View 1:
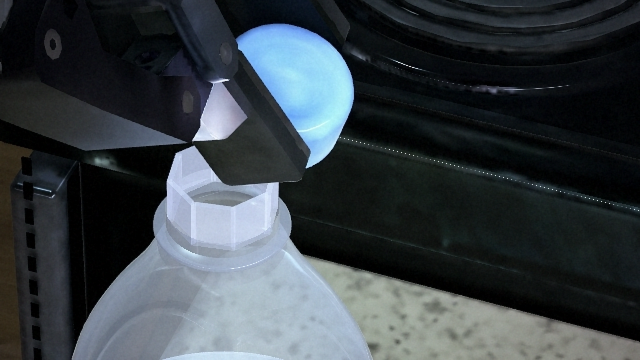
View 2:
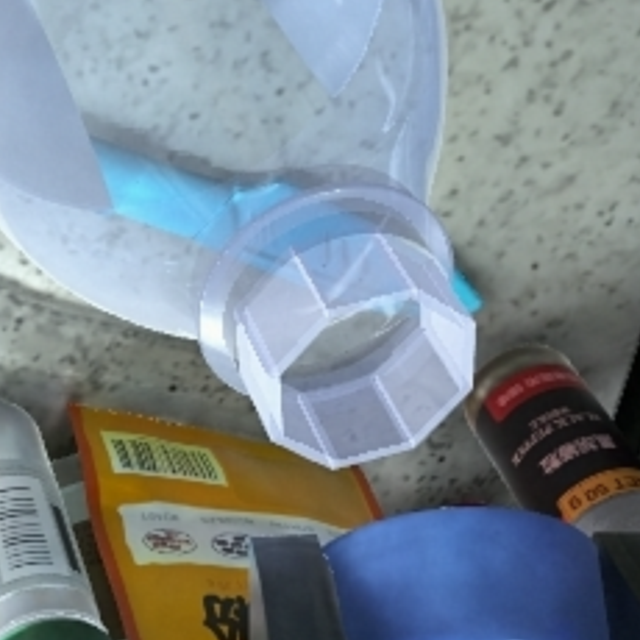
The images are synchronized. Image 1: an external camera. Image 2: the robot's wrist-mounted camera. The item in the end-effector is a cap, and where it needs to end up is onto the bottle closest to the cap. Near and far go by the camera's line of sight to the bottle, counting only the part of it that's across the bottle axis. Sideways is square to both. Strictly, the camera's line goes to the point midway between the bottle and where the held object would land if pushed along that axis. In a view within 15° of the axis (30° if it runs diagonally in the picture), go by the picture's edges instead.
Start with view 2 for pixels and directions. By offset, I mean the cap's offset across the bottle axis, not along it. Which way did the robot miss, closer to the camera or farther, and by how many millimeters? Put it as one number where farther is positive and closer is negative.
+11.2 mm
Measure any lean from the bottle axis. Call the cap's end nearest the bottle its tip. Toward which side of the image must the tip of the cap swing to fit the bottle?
Left
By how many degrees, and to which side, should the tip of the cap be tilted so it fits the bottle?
20.5° to the left
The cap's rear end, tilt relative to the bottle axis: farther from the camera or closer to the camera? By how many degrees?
10.9° farther
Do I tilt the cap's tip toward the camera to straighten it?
No.
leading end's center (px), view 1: [273, 112]
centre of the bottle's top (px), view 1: [223, 173]
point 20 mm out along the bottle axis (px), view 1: [223, 108]
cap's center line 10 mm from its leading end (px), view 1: [284, 89]
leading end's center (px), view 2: [448, 570]
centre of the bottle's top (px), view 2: [372, 382]
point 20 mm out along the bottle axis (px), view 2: [442, 503]
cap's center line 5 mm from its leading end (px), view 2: [453, 612]
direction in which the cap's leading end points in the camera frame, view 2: [-0.01, -0.84, 0.55]
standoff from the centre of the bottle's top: 19.6 mm
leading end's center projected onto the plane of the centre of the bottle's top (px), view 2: [383, 451]
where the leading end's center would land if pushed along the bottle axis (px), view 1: [272, 176]
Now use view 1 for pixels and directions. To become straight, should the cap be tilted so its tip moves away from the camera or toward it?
It should be tilted so its tip moves toward the camera.
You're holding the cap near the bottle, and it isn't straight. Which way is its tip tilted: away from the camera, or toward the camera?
away
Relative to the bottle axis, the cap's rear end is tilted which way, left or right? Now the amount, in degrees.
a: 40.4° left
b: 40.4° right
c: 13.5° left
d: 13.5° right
d
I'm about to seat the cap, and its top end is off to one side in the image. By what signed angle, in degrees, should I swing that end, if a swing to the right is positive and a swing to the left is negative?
-13.5°
